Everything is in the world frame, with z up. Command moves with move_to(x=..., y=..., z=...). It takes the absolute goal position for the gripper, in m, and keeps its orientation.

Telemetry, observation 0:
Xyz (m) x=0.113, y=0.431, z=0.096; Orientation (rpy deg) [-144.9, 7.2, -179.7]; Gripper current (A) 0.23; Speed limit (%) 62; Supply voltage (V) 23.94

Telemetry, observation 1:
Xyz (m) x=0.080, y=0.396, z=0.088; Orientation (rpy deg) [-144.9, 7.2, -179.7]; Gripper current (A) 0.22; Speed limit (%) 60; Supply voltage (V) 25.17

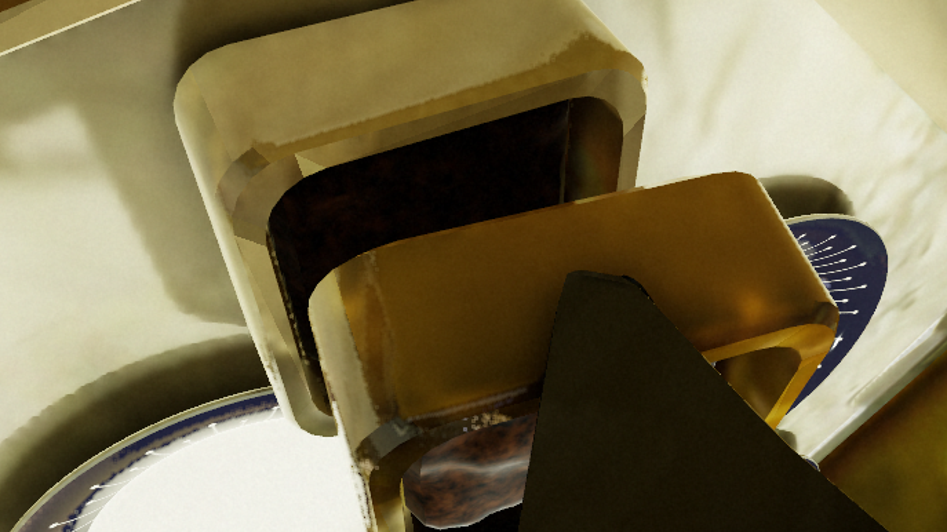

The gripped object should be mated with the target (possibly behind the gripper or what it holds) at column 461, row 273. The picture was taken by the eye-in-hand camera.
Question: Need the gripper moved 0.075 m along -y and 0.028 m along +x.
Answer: move_to(x=0.108, y=0.321, z=0.088)

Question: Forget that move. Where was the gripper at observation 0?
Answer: x=0.113, y=0.431, z=0.096

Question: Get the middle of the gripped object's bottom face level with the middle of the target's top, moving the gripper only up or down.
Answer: move_to(x=0.080, y=0.396, z=0.072)
